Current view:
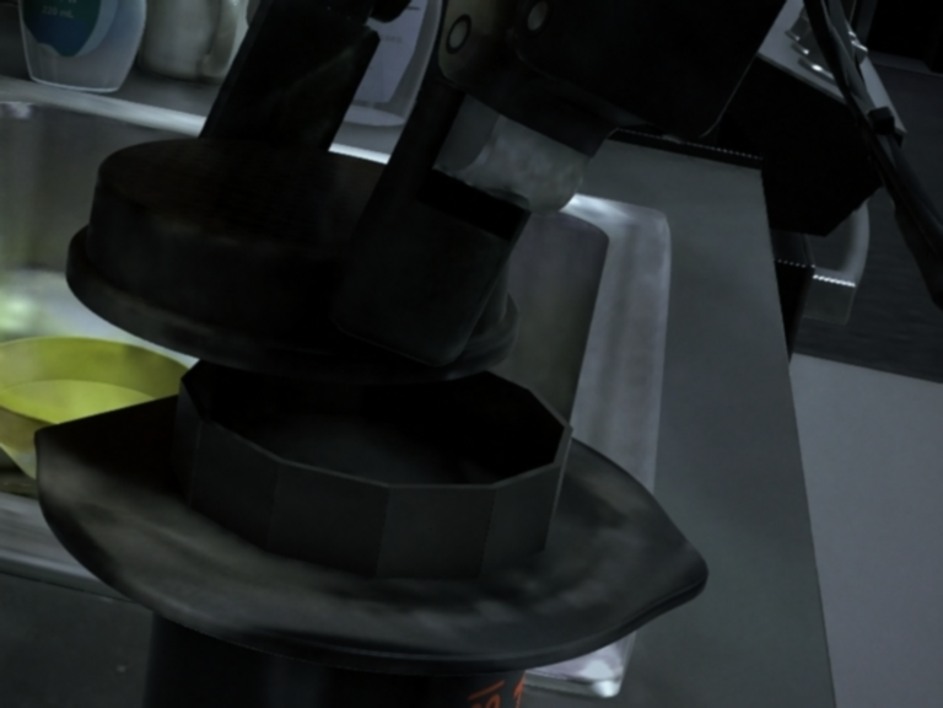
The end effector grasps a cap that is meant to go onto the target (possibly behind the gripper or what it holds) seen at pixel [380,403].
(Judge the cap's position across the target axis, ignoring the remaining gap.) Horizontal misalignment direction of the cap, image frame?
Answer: left
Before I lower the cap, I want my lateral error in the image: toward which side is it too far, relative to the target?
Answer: The left.
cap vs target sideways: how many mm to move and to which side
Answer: 16.2 mm, right
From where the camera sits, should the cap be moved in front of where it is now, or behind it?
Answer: in front
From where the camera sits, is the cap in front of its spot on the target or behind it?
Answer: behind
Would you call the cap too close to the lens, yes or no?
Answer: No
